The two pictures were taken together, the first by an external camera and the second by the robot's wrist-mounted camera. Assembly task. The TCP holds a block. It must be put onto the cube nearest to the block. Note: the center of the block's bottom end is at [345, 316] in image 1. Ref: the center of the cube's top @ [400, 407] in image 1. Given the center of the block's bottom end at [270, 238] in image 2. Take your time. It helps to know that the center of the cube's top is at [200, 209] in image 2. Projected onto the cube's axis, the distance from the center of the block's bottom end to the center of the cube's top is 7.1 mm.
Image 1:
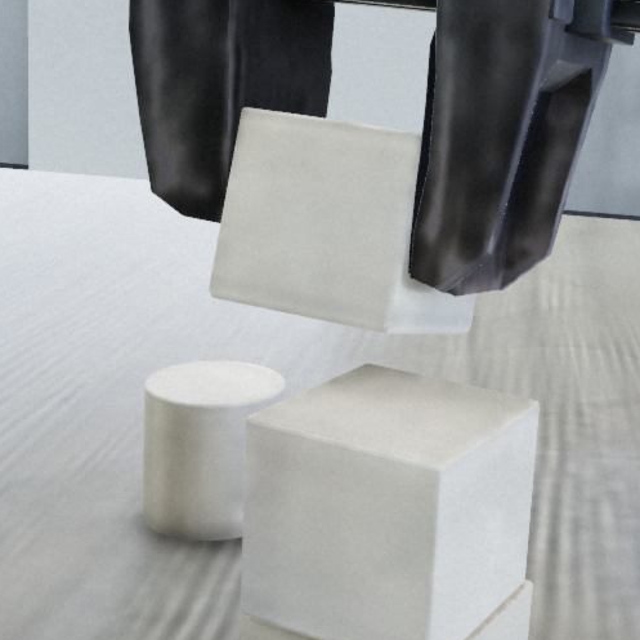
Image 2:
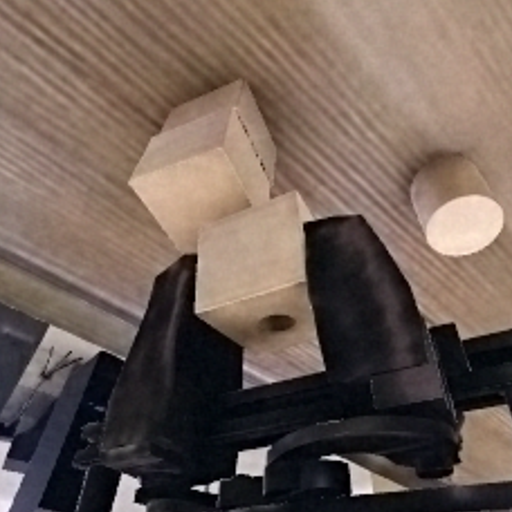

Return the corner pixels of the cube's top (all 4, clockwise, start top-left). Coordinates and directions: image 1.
[241, 415], [366, 360], [543, 399], [442, 466]
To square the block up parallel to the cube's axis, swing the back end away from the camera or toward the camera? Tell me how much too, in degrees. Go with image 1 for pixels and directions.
toward, 11 degrees
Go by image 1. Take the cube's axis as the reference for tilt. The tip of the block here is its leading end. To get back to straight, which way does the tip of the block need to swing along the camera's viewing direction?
Away from the camera
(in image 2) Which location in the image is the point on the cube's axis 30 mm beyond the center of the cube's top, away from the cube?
[181, 281]
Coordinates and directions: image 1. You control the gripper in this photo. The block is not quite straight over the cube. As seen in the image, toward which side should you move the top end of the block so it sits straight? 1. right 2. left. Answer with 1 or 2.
2
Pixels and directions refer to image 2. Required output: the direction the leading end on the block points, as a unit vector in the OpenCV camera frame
[-0.08, -0.83, 0.55]
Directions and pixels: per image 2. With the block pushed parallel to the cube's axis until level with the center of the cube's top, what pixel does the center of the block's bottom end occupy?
[271, 224]
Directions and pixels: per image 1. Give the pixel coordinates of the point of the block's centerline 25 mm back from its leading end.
[374, 151]
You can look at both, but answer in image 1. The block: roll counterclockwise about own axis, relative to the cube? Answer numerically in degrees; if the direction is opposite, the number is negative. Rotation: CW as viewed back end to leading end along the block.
3
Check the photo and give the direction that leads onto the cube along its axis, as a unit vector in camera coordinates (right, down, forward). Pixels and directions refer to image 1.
[-0.08, 0.97, 0.21]
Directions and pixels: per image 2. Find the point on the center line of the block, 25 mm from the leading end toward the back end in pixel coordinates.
[275, 315]
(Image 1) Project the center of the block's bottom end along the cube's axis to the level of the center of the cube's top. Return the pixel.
[342, 362]
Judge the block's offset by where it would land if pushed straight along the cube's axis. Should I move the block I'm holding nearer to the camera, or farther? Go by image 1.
I should move it nearer.
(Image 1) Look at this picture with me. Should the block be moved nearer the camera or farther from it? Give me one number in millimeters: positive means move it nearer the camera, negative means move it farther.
+19.2 mm
